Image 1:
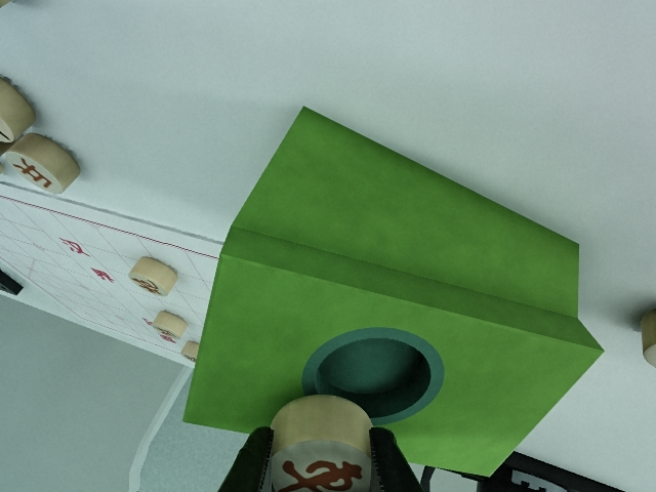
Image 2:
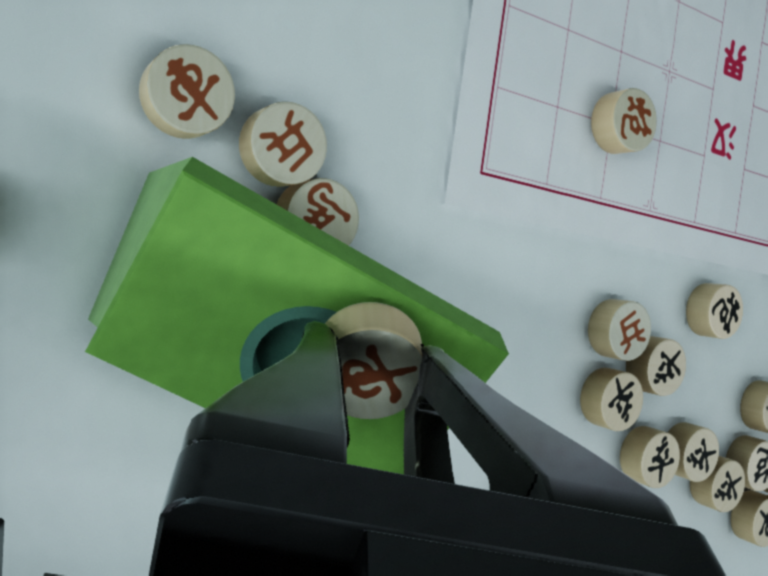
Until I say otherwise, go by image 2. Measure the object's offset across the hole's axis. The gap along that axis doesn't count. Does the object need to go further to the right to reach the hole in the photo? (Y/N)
N
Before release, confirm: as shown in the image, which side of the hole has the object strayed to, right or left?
Right
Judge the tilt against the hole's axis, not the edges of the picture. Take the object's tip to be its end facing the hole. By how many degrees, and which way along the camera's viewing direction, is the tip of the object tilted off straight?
5° toward the camera
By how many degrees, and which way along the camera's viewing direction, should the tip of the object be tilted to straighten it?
5° away from the camera
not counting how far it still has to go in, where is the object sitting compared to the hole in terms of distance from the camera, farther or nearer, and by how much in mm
nearer, 8.9 mm
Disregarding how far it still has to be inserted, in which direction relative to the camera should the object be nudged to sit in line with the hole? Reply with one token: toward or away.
away
